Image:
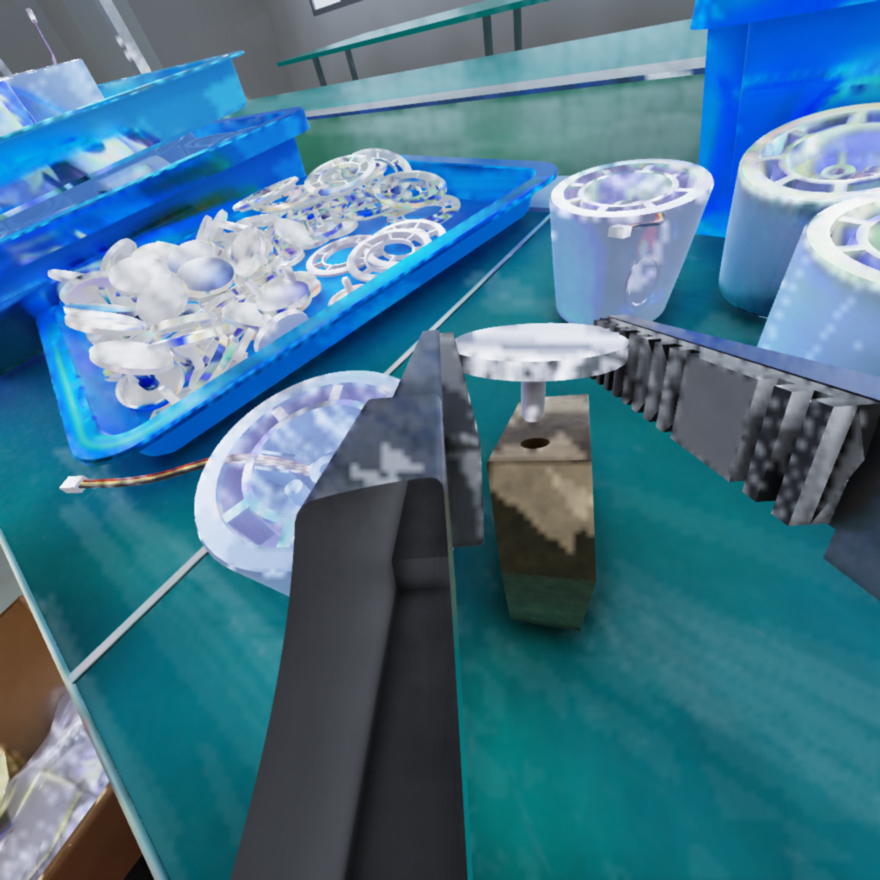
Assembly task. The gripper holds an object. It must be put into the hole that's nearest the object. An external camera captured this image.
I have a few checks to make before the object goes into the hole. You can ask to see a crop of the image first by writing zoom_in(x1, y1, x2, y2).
zoom_in(430, 290, 630, 490)
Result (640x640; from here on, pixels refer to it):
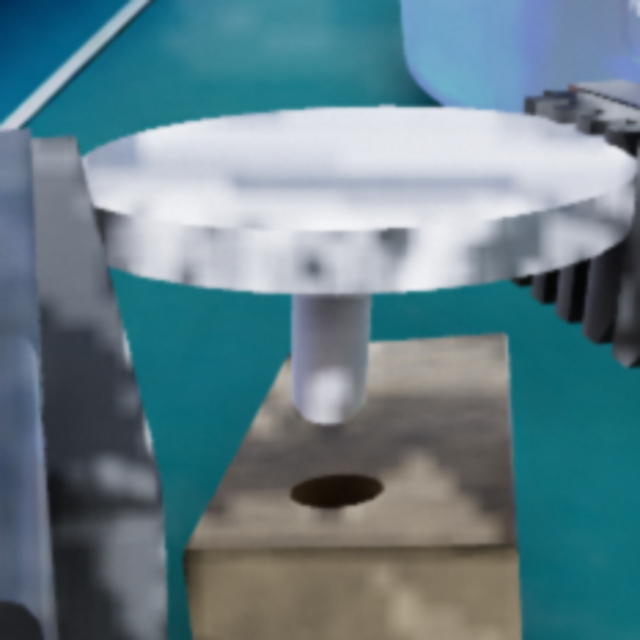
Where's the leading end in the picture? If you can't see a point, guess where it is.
(328, 414)
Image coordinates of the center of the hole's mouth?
(336, 490)
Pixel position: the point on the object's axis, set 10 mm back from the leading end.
(333, 262)
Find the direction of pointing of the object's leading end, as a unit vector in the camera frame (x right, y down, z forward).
[0.07, 0.90, 0.43]
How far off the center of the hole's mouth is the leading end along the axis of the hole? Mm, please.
4.6 mm
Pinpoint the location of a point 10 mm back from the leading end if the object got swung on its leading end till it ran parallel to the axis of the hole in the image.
(314, 260)
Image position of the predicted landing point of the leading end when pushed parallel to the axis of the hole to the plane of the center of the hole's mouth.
(333, 480)
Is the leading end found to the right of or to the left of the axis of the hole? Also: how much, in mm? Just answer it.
0.1 mm left
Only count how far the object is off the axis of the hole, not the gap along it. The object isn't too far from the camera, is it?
Yes, it is.
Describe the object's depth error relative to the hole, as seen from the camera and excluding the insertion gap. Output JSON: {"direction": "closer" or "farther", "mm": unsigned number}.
{"direction": "farther", "mm": 1.9}
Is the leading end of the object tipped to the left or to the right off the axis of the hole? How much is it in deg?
6.2° left
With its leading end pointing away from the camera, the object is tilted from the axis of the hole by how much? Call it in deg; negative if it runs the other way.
5.2
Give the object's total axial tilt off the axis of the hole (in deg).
8.1
